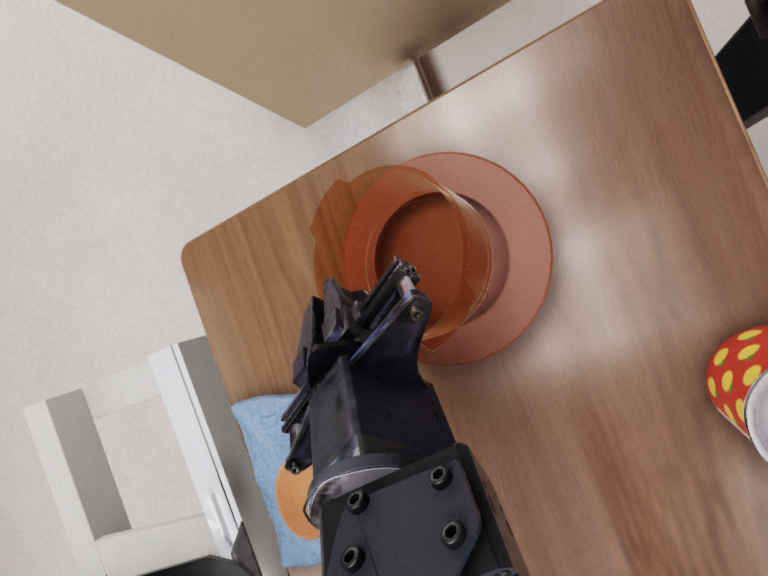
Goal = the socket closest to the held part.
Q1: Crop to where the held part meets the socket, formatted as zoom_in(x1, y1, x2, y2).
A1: zoom_in(270, 170, 520, 420)
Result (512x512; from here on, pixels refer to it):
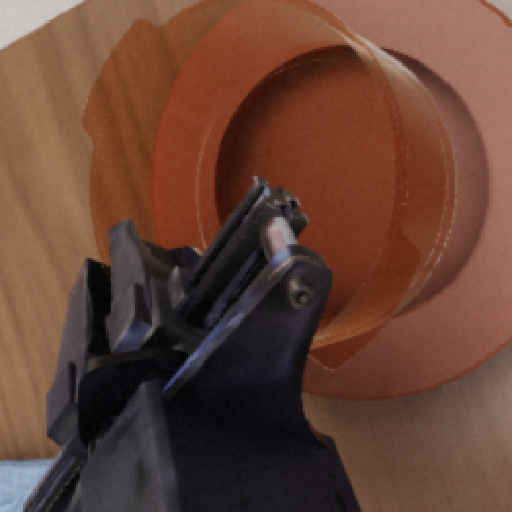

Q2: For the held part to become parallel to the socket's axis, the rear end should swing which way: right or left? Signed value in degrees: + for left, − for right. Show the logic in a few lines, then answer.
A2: Leading end at [312, 190]
30 mm back along its center line: [250, 182]
If it were straight, that would be at [276, 194]
The difference has a component of 26.7 px left
At about 4.07 px/mm, that's 26.7 / 4.07 = 6.6 mm
Its rear end leans asin(6.6 / 30) = 13° that way, so its leading end points right
Answer: -13

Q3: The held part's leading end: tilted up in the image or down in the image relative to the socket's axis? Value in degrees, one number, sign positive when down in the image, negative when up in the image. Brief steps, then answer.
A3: Leading end at [312, 190]
30 mm back along its center line: [250, 182]
If it were straight, that would be at [276, 194]
The difference has a component of 11.2 px up in the image
At about 4.33 px/mm, that's 11.2 / 4.33 = 2.6 mm
Its rear end leans asin(2.6 / 30) = 5° that way, so its leading end points down in the image
Answer: 5

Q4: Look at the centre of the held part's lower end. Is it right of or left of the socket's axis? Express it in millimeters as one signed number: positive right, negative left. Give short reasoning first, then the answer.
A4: Leading end at [312, 190], socket at [343, 187]
Gap along the axis ≈ 32.0 mm
Pushed straight in, it lands at [342, 187]
Its miss has a component of 1.6 px left
Scale that way ≈ 3.27 px/mm
Offset = 1.6 / 3.27 = 0.5 mm
Answer: -0.5

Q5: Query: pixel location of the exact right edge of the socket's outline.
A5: [490, 188]

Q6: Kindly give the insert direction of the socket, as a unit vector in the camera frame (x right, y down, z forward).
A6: [0.37, -0.09, 0.93]

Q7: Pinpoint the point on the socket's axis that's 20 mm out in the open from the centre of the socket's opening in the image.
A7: [326, 188]

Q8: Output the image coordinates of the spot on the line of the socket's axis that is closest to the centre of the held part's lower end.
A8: [314, 189]
